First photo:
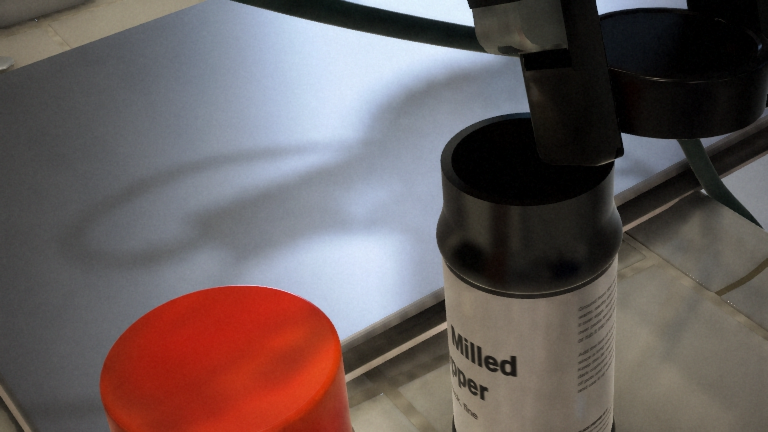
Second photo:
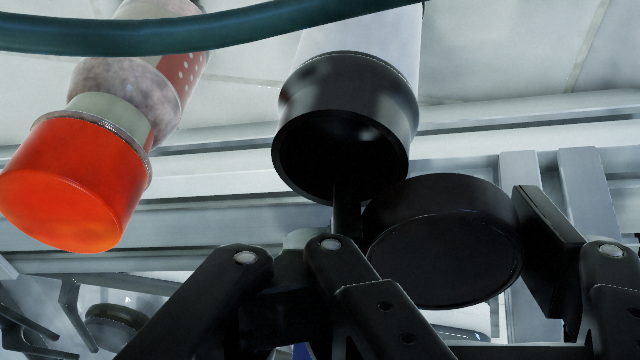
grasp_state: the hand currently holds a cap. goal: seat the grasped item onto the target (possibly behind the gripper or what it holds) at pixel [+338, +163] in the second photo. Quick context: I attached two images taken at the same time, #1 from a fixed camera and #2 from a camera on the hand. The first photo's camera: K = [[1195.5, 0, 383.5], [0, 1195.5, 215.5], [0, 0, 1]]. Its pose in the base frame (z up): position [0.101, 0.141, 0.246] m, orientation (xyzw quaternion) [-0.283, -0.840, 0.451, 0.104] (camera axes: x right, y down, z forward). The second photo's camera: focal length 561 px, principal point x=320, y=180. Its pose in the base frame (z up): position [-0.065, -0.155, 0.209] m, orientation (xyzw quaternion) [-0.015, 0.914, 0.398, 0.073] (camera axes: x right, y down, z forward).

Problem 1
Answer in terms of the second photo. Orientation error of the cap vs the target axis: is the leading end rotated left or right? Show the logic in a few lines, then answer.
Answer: Leading end at x=436, y=227
10 mm back along its center line: x=440, y=255
If it were straight, that would be at x=436, y=256
The difference has a component of 3.6 px right
At about 3.69 px/mm, that's 3.6 / 3.69 = 1.0 mm
Its tail end leans asin(1.0 / 10) = 6° that way, so its leading end points left
Answer: Left

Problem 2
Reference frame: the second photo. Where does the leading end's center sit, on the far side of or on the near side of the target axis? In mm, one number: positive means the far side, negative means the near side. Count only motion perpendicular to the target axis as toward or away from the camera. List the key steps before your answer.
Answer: The second photo: leading end at x=436, y=227, target at x=338, y=163
The first photo: leading end at x=663, y=97, target at x=526, y=155
Let g be the gap along the axis, d the offset away from the second photo's camera, and s the offset to the right in the second photo
s ≈ 29.6 mm
In the second photo it looks 13.5 mm out along the axis: 0.72 g + 0.69 d - 0.09 s = 13.5
In the first photo it looks 12.8 mm out along the axis: 0.84 g - 0.41 d + 0.34 s = 12.8
Solving: g = 9.7 mm, d = 13.3 mm
Answer: 13.3

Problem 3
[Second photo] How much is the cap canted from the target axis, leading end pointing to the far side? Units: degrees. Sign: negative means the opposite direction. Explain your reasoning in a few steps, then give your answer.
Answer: Leading end at x=436, y=227
10 mm back along its center line: x=440, y=255
If it were straight, that would be at x=436, y=256
The difference has a component of 1.0 px to the near side
At about 2.16 px/mm, that's 1.0 / 2.16 = 0.5 mm
Its tail end leans asin(0.5 / 10) = 3° that way, so its leading end points to the far side
Answer: 3

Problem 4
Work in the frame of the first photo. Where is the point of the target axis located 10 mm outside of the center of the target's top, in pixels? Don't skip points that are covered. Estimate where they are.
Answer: x=526, y=118

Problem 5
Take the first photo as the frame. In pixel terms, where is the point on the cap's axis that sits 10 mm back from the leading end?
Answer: x=667, y=56

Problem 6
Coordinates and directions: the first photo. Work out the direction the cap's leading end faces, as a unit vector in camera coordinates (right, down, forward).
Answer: [0.02, 0.87, 0.50]

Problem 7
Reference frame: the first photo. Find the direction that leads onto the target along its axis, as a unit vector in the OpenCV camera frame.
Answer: [0.08, 0.82, 0.57]

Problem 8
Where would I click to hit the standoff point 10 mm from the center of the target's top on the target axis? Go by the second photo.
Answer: x=334, y=188

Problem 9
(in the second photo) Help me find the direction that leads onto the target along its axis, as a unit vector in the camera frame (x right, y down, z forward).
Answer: [0.15, -0.73, 0.67]

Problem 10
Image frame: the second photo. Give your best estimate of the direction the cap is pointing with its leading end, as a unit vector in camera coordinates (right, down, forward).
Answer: [0.05, -0.70, 0.71]

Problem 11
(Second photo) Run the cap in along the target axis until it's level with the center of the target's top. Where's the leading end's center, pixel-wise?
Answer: x=436, y=202

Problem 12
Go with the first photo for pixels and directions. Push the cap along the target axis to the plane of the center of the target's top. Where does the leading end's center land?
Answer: x=661, y=133
